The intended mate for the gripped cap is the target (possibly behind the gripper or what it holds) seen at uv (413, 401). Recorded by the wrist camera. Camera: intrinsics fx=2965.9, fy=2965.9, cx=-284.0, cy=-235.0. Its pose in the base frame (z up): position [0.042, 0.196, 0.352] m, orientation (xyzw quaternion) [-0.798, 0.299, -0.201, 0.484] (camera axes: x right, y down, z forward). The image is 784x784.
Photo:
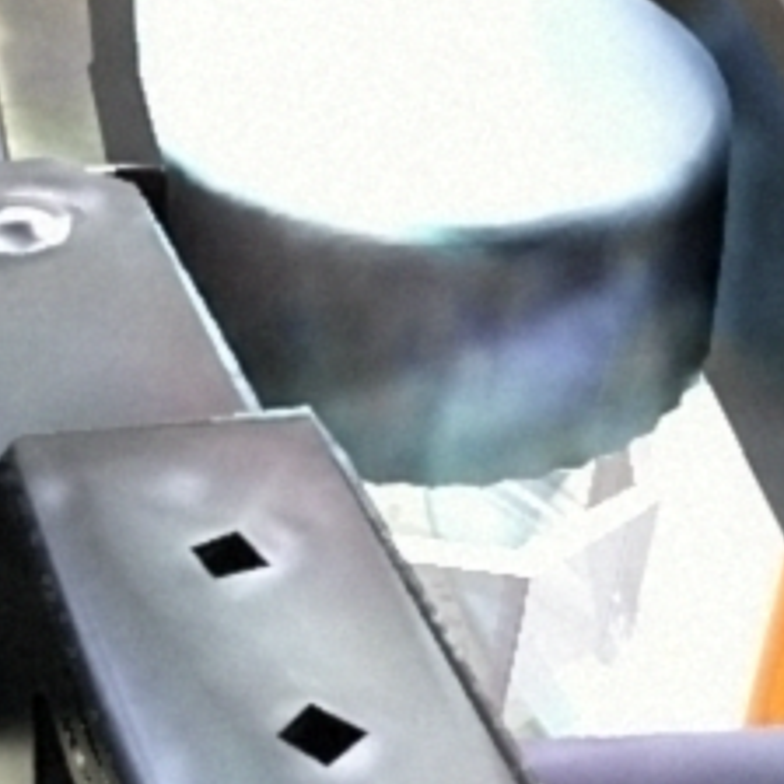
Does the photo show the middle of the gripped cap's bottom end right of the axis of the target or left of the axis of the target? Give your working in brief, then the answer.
Lower end at [388, 297], target at [413, 401]
Gap along the axis ≈ 6.7 mm
Pushed straight on, it lands at [371, 398]
Its miss has a component of 42.0 px left
Scale that way ≈ 19.2 px/mm
Offset = 42.0 / 19.2 = 2.2 mm
So: left

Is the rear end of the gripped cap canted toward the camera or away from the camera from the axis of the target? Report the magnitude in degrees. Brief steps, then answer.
Lower end at [388, 297]
10 mm back along its center line: [399, 135]
If it were straight, that would be at [414, 139]
The difference has a component of 1.8 px away from the camera
At about 10.49 px/mm, that's 1.8 / 10.49 = 0.2 mm
Its rear end leans asin(0.2 / 10) = 1° that way, so its lower end points toward the camera
So: away, 1°

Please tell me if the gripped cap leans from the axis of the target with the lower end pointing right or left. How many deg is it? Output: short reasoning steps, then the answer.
Lower end at [388, 297]
10 mm back along its center line: [399, 135]
If it were straight, that would be at [414, 139]
The difference has a component of 15.3 px left
At about 20.05 px/mm, that's 15.3 / 20.05 = 0.8 mm
Its rear end leans asin(0.8 / 10) = 5° that way, so its lower end points right
So: right, 5°

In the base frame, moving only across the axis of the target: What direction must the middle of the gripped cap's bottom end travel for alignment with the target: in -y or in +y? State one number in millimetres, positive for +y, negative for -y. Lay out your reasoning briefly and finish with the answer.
Move right ≈ 2.2 mm, along [0.51, -0.86, 0.00]
Move away from the camera ≈ 0.5 mm, along [0.86, 0.51, 0.00]
y: 2.2 × -0.86 + 0.5 × 0.51 = -1.6 mm
So: -1.6

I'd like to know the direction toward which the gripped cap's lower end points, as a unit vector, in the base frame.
[0.02, -0.07, -1.00]

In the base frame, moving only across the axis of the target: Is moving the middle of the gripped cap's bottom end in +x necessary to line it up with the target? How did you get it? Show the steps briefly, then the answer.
Move right ≈ 2.2 mm, along [0.51, -0.86, 0.00]
Move away from the camera ≈ 0.5 mm, along [0.86, 0.51, 0.00]
x: 2.2 × 0.51 + 0.5 × 0.86 = 1.6 mm
So: yes
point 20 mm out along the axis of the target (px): [467, 89]
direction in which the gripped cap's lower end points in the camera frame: [0.04, 0.91, 0.42]
